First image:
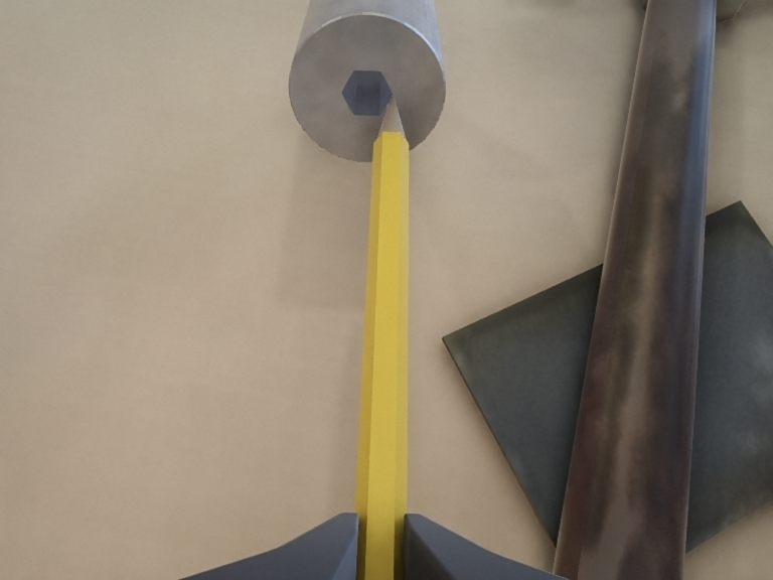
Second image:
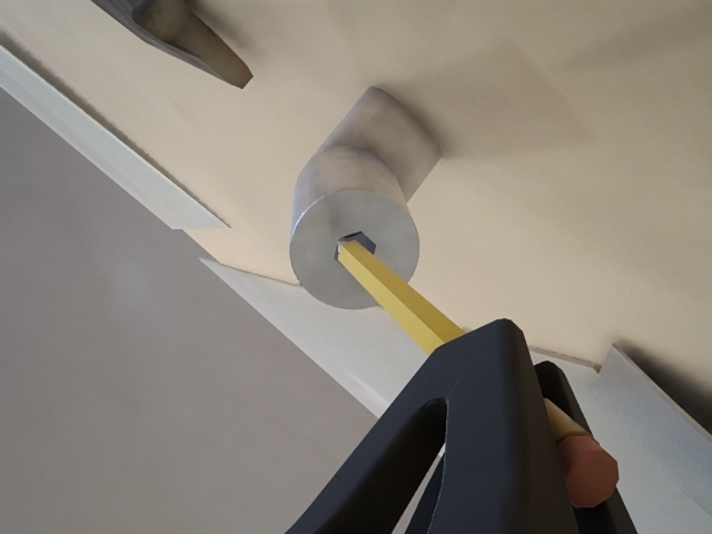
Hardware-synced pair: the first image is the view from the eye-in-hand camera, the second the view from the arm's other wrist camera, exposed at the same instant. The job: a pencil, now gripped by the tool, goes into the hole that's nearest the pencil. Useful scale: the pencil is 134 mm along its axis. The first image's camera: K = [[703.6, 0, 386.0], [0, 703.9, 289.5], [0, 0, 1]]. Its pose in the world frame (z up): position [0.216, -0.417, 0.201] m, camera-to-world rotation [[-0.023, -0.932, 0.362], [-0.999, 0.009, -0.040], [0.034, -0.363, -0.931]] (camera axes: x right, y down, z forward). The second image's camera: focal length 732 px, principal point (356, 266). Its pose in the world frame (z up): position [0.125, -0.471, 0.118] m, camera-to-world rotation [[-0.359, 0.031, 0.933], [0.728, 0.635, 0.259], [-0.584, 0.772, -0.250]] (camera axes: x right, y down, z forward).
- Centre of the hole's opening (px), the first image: (367, 93)
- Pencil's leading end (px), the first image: (392, 98)
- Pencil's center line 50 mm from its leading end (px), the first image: (387, 261)
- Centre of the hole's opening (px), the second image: (355, 251)
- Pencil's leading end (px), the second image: (339, 242)
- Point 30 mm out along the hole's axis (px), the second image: (361, 295)
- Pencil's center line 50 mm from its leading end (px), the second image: (385, 286)
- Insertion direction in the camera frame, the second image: [-0.06, -0.38, 0.92]
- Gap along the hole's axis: 2.8 mm
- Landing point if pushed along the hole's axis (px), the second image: (338, 238)
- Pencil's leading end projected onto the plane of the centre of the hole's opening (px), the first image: (392, 93)
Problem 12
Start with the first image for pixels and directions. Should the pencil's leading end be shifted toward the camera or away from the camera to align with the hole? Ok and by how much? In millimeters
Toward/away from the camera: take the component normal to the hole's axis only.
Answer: Away, 0.4 mm
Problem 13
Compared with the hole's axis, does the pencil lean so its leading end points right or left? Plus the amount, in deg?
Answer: 0°
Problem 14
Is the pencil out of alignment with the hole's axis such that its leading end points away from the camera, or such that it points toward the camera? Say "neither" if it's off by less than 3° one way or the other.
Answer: Toward
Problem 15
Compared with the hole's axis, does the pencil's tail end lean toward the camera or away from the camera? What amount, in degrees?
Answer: Away, 13°
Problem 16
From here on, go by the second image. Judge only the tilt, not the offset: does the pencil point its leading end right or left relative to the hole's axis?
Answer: Left
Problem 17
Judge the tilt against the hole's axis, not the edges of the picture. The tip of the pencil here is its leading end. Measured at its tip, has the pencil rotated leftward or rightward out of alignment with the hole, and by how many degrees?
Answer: Leftward, 11°
